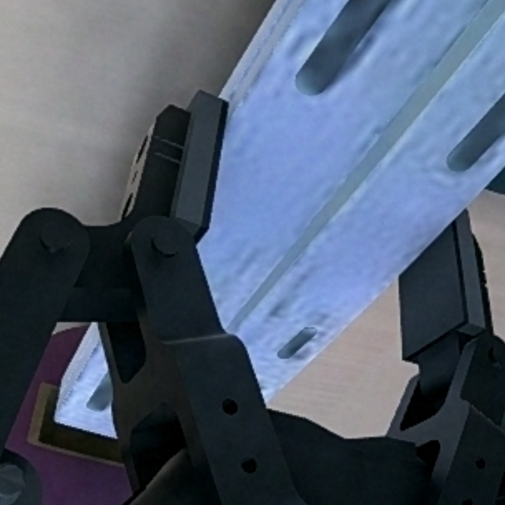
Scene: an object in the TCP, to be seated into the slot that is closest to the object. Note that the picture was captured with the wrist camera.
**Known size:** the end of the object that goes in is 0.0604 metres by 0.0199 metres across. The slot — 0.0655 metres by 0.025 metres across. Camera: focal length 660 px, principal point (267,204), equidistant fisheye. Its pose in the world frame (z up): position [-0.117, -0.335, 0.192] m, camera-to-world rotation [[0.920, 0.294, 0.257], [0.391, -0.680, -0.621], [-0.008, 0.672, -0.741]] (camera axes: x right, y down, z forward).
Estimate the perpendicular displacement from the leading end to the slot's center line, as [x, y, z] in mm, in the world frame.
[-0.7, 0.0, 1.9]
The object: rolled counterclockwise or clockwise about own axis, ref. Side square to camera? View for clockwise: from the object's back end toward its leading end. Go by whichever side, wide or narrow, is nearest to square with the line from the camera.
counterclockwise
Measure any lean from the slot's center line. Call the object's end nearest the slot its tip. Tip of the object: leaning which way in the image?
Left
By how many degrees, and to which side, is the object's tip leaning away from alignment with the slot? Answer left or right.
5 degrees, left
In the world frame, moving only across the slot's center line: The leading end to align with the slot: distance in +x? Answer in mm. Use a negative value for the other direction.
-0.7
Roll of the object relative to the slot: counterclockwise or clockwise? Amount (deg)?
1 degree counterclockwise
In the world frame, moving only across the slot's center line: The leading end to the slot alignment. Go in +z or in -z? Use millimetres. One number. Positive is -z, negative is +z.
-1.9
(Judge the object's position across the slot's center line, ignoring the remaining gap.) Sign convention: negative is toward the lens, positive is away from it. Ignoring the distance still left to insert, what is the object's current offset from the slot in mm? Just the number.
2.0
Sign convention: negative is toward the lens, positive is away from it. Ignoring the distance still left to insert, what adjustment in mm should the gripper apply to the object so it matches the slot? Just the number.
-2.0
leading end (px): (132,421)
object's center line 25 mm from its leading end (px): (154,393)
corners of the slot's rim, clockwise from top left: (49,387), (203,426), (200,480), (37,442)
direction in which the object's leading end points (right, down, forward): [-0.47, 0.64, 0.60]
